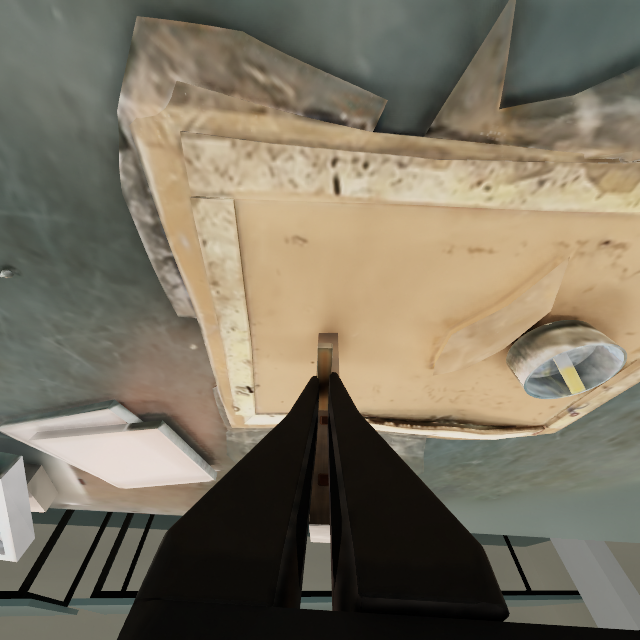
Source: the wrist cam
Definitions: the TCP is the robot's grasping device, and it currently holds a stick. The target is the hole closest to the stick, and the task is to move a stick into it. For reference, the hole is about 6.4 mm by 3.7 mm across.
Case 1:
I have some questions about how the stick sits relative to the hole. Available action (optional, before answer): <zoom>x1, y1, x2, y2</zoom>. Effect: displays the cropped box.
<zoom>270, 350, 370, 450</zoom>
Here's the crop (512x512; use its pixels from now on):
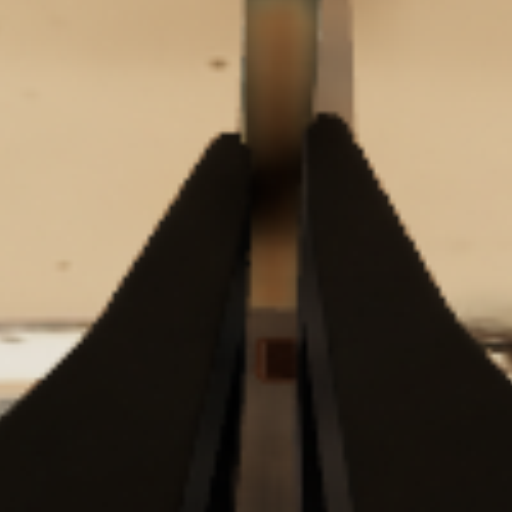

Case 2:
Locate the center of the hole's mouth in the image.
(296, 359)

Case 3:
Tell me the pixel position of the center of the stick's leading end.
(272, 296)

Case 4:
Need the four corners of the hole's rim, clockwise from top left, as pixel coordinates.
(262, 340), (331, 342), (331, 379), (261, 377)

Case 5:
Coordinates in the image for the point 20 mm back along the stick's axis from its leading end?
(276, 170)

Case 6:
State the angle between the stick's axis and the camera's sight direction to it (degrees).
30

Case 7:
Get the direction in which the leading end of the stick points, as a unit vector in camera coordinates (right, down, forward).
[-0.01, 0.75, 0.66]

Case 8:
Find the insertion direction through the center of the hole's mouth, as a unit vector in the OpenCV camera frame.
[0.00, 0.76, 0.65]

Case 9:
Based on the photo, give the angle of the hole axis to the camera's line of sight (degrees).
29

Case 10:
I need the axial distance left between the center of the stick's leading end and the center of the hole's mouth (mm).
2.7

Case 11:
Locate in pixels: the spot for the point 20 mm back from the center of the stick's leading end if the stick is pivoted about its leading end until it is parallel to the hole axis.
(274, 166)

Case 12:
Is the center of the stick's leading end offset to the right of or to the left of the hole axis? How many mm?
2.3 mm left

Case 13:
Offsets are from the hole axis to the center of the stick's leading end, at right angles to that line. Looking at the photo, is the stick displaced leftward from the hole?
Yes

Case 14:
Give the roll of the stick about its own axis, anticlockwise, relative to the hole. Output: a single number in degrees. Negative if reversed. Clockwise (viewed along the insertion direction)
0

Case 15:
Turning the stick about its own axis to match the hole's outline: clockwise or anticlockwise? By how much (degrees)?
0 degrees

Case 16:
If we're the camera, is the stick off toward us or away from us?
away from us
